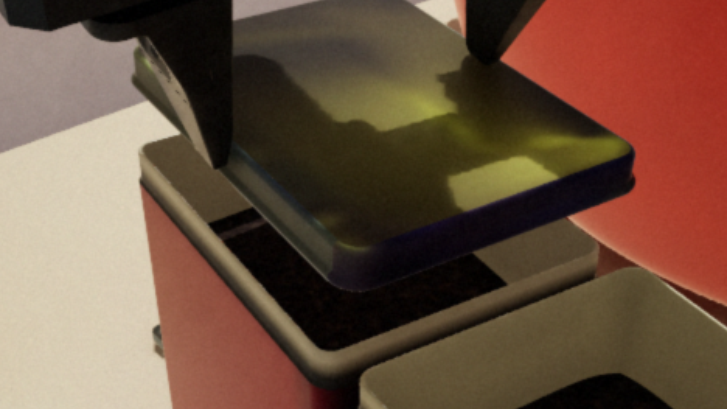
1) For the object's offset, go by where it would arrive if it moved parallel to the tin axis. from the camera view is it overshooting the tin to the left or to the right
to the right
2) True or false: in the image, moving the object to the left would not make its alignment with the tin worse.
True
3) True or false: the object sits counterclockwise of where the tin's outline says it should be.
True.
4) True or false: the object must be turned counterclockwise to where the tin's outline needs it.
False
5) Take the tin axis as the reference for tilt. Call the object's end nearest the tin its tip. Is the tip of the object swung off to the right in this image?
No.
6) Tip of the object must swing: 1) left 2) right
2
